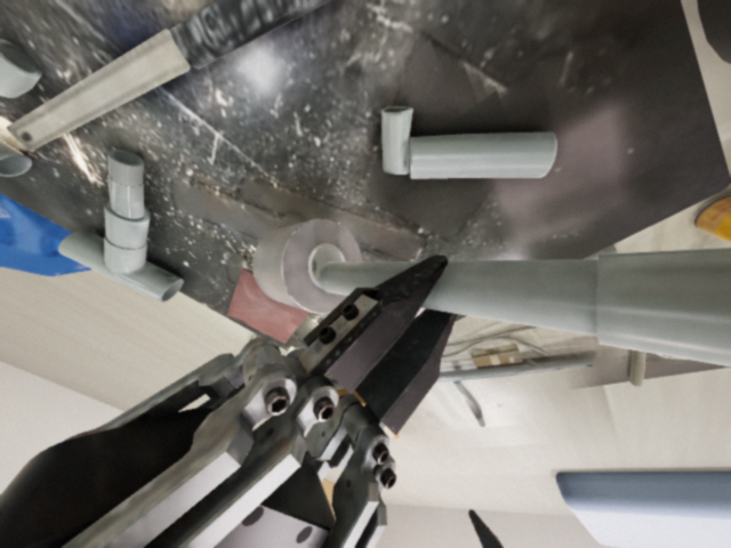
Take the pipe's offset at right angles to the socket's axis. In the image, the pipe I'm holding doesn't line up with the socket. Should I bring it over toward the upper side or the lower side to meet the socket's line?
upper
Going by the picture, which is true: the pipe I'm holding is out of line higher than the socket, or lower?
lower
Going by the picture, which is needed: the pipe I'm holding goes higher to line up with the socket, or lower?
higher
